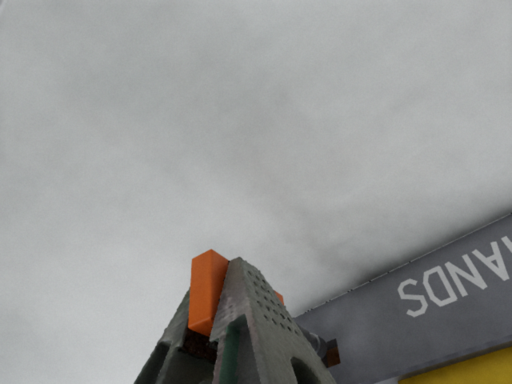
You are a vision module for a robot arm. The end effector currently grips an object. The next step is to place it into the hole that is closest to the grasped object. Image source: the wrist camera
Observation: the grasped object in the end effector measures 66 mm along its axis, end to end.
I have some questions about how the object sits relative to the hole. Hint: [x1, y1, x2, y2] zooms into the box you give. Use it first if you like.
[270, 284, 370, 384]
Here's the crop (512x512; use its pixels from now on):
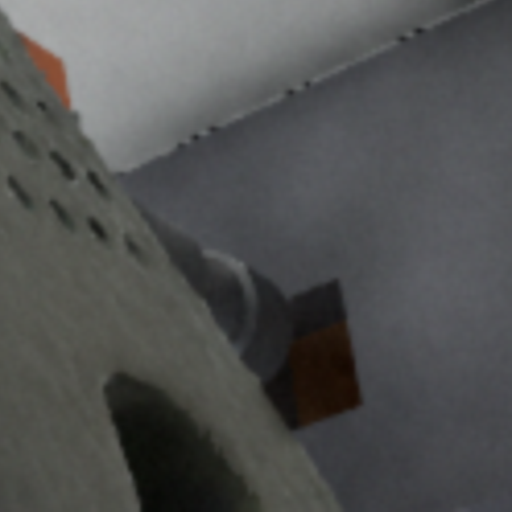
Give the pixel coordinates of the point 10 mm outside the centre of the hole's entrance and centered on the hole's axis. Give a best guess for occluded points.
(215, 312)
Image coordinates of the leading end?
(245, 331)
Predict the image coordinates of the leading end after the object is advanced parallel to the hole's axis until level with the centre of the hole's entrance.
(302, 362)
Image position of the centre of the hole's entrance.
(299, 359)
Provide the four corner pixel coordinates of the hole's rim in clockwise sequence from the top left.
(241, 318), (339, 277), (363, 405), (257, 443)
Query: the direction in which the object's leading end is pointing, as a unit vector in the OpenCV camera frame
[0.57, 0.54, 0.62]
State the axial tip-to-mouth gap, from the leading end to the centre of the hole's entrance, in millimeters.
6.9
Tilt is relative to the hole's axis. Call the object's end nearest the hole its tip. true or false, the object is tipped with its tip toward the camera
false
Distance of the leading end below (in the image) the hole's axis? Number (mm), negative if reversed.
0.1
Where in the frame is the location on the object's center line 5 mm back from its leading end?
(214, 314)
